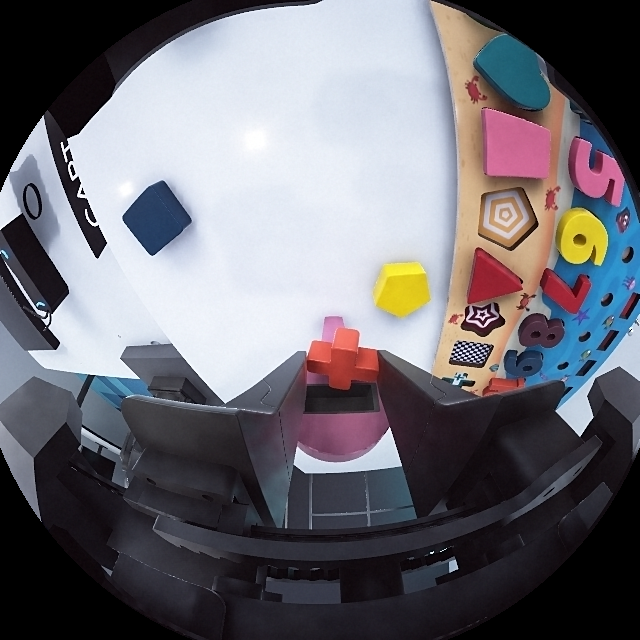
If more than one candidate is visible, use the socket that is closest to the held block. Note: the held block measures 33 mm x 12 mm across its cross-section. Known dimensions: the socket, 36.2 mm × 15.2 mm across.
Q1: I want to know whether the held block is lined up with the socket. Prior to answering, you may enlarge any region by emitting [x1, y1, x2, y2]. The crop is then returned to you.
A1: [290, 320, 410, 440]
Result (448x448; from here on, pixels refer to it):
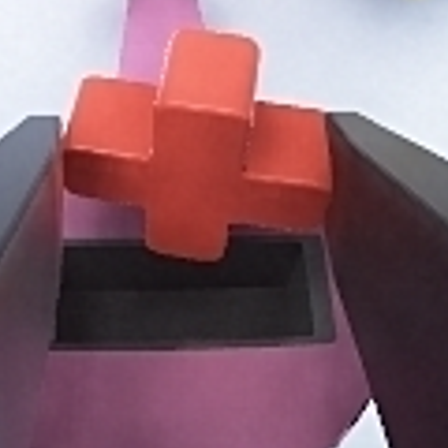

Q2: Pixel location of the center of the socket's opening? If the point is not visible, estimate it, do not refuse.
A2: [180, 291]

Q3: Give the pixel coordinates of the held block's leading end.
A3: [188, 222]

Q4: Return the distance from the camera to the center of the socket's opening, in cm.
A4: 12.4 cm

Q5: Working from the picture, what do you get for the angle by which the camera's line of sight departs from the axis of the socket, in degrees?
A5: 27

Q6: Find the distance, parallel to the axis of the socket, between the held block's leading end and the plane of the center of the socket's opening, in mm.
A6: 4.4 mm

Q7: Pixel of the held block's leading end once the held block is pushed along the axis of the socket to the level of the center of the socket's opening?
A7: [186, 237]

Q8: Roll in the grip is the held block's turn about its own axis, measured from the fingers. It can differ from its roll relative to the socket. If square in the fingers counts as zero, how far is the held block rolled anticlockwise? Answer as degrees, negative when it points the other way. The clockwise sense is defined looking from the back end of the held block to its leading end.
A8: -12

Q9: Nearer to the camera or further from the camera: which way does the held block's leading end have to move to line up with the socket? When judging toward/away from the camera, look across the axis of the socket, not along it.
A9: nearer

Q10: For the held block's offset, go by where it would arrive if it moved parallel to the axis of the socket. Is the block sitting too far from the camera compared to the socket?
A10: Yes

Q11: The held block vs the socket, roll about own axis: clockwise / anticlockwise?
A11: clockwise
